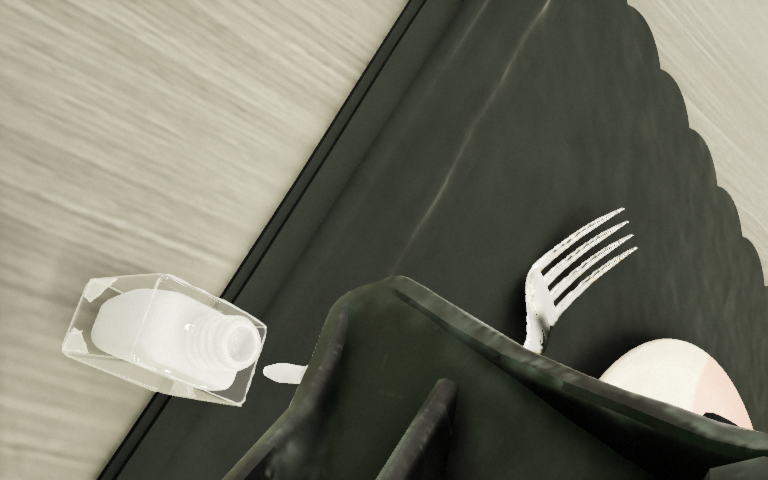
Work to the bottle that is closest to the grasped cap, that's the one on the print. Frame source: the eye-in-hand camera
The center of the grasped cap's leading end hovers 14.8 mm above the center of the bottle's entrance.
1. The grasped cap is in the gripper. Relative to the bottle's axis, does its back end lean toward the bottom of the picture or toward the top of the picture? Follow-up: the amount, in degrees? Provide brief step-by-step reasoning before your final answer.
Leading end at (267, 371)
10 mm back along its center line: (301, 375)
If it were straight, that would be at (302, 373)
The difference has a component of 1.4 px toward the bottom of the picture
At about 5.49 px/mm, that's 1.4 / 5.49 = 0.3 mm
Its back end leans asin(0.3 / 10) = 2° that way, so its leading end points toward the top of the picture
=> down, 2 deg
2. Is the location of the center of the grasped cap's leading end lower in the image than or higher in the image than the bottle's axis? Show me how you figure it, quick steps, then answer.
Leading end at (267, 371), bottle at (242, 344)
Gap along the axis ≈ 14.8 mm
Pushed straight in, it lands at (221, 367)
Its miss has a component of 24.4 px toward the bottom of the picture
Scale that way ≈ 4.93 px/mm
Offset = 24.4 / 4.93 = 4.9 mm
=> lower
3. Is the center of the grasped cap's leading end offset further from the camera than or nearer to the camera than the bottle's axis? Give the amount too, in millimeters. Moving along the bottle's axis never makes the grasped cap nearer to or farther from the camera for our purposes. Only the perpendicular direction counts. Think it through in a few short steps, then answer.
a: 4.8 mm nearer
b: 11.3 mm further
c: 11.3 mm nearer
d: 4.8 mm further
Leading end at (267, 371), bottle at (242, 344)
Gap along the axis ≈ 14.8 mm
Pushed straight in, it lands at (221, 367)
Its miss has a component of 18.9 px nearer to the camera
Scale that way ≈ 3.92 px/mm
Offset = 18.9 / 3.92 = 4.8 mm
=> a
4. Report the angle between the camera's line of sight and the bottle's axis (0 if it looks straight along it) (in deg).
38 deg
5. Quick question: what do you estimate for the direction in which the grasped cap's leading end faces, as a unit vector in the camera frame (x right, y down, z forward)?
[-0.71, 0.02, 0.70]
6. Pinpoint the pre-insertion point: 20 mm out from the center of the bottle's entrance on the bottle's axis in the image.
(306, 347)
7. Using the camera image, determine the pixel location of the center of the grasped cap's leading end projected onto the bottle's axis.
(289, 346)
